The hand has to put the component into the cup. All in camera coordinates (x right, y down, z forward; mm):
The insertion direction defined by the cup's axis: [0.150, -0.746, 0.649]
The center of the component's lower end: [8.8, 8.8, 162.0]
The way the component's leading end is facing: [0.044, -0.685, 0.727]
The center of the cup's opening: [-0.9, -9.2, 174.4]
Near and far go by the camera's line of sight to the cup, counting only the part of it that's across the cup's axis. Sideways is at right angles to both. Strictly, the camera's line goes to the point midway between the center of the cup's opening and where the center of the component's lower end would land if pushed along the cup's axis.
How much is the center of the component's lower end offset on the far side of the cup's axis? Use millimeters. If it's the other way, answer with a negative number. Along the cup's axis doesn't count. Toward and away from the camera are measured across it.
1.2

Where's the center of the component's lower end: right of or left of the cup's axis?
right

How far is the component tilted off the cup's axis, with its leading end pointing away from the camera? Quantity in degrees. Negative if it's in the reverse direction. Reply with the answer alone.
6

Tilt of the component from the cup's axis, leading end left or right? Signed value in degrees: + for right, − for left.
-5
